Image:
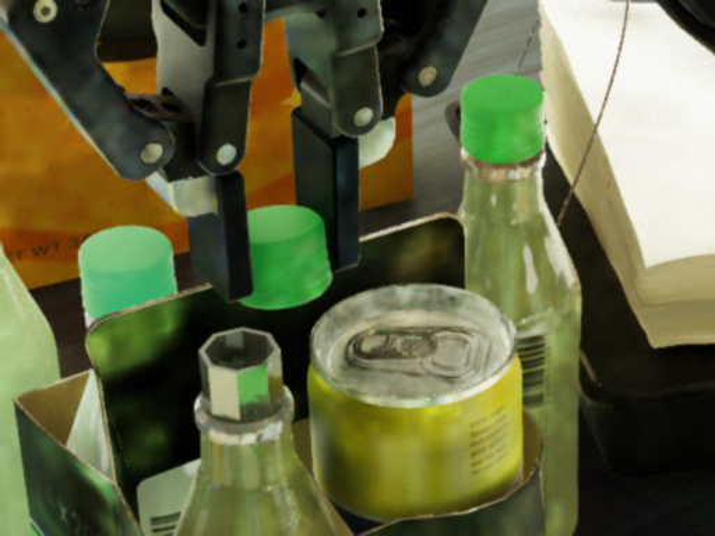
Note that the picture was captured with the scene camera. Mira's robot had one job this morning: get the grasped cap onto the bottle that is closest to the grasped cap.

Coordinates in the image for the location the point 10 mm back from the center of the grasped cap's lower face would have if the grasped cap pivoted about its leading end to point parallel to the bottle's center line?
(279, 255)

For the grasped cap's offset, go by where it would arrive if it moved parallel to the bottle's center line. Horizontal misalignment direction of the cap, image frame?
right

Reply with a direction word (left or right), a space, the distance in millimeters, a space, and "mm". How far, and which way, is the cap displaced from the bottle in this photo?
right 11.7 mm

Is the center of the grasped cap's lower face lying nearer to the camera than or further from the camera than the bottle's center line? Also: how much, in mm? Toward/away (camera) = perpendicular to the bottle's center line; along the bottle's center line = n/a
3.0 mm further

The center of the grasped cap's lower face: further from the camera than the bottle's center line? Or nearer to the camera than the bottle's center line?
further

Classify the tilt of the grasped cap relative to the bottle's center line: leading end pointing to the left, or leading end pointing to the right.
right

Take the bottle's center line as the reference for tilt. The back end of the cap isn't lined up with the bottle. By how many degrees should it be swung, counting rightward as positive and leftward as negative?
+3°

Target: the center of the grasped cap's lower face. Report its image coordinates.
(281, 289)

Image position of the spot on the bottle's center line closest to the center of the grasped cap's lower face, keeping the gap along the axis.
(235, 299)

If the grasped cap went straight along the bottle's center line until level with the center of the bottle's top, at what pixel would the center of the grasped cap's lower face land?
(284, 339)

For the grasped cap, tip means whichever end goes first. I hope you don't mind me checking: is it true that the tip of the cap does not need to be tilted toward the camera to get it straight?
Yes

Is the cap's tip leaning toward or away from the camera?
It's leaning toward the camera.

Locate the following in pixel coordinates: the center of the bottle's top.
(239, 350)

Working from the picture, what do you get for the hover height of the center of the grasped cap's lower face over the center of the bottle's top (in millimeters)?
15.2

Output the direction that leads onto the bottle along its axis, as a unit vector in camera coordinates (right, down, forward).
[0.04, 0.84, 0.54]

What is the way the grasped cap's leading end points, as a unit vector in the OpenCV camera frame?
[0.11, 0.91, 0.41]
